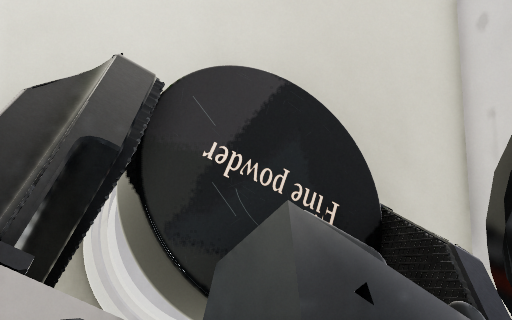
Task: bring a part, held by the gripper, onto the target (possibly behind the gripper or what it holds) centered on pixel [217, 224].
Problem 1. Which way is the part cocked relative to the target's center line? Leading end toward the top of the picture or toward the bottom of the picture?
down
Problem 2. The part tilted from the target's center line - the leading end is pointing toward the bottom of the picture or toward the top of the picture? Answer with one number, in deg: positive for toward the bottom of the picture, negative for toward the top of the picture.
7
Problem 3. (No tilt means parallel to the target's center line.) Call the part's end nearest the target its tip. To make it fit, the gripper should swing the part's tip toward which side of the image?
Right
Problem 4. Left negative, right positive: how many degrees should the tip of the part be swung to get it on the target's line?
8°
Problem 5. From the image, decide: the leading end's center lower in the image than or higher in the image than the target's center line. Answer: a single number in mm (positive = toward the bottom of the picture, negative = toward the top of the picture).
0
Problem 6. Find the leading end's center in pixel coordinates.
(243, 206)
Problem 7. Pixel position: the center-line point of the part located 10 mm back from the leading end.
(269, 186)
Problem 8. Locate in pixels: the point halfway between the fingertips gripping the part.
(263, 157)
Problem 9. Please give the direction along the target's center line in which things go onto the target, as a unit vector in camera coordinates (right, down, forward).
[-0.38, 0.34, 0.86]
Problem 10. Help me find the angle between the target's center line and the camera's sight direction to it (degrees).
24
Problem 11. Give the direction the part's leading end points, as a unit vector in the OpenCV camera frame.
[-0.50, 0.43, 0.75]
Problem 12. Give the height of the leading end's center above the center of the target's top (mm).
16
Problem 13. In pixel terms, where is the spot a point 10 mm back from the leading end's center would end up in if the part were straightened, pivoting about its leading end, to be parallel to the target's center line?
(262, 191)
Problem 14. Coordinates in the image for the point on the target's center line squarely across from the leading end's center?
(243, 204)
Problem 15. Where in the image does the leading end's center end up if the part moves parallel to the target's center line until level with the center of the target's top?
(217, 226)
